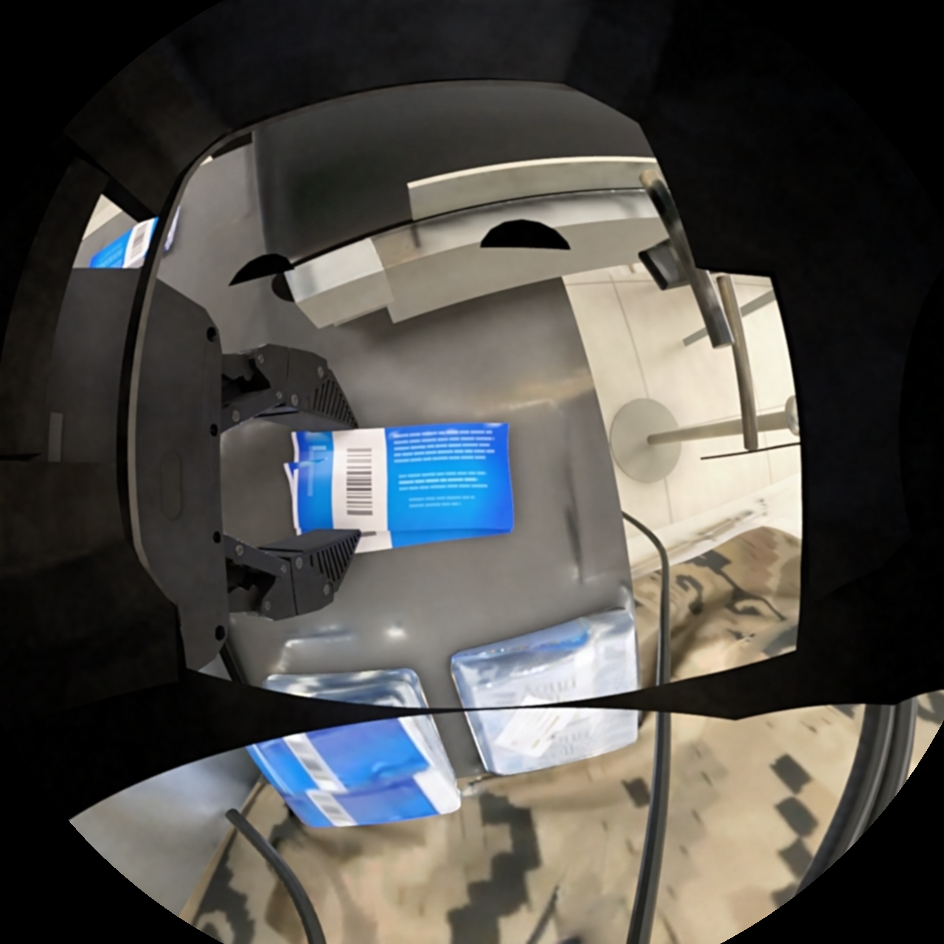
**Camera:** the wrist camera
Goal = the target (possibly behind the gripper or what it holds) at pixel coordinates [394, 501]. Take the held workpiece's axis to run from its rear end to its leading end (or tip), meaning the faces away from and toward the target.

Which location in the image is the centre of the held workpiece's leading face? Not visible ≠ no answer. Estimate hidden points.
(394, 485)
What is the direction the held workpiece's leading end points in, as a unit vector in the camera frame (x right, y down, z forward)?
[0.03, 0.00, 1.00]
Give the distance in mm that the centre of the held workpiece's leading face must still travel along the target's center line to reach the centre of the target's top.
Unclear from nearly end-on: probably 0 to 12 mm. A side view would settle it.
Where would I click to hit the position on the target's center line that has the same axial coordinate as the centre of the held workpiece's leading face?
(393, 502)
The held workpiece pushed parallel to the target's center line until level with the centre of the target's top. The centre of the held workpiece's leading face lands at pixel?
(396, 485)
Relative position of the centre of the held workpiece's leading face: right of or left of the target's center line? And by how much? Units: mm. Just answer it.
1.0 mm right
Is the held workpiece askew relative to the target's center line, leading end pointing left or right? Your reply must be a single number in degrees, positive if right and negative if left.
5
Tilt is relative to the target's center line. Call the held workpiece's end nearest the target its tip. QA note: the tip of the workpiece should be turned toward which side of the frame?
Left
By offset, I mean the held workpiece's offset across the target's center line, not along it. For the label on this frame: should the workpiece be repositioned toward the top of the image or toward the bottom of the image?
Bottom
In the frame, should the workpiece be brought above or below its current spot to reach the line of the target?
Below
